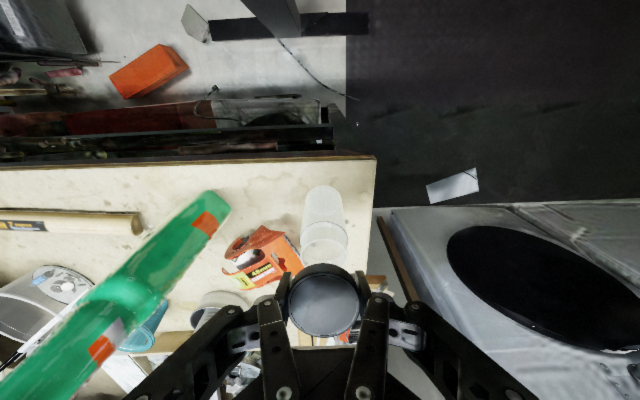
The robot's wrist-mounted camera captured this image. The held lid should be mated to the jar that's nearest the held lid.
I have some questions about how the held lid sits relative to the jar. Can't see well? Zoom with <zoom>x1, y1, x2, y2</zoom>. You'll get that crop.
<zoom>240, 200, 400, 360</zoom>
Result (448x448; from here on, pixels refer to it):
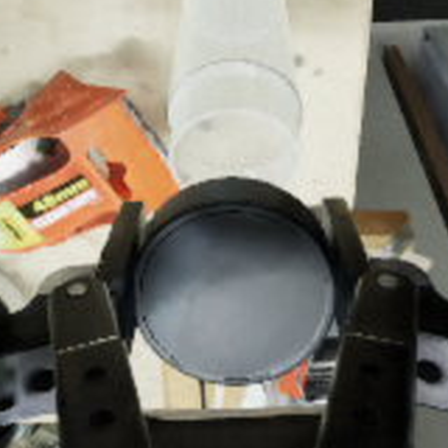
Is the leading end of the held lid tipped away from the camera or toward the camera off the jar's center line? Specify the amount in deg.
away, 18°
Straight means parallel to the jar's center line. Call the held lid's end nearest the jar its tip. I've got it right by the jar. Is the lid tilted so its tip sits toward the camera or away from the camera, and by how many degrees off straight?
Tip away from the camera, 18°
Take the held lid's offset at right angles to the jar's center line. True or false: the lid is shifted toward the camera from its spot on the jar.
False
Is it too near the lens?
No
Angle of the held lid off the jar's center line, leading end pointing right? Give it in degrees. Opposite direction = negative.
0
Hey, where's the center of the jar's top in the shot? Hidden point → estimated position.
[234, 161]
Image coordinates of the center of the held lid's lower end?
[233, 266]
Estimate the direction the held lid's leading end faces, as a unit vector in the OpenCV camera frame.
[0.02, -0.18, 0.98]
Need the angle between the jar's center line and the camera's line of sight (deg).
43°
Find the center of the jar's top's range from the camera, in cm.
19.1 cm
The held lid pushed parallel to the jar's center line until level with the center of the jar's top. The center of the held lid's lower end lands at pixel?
[233, 174]
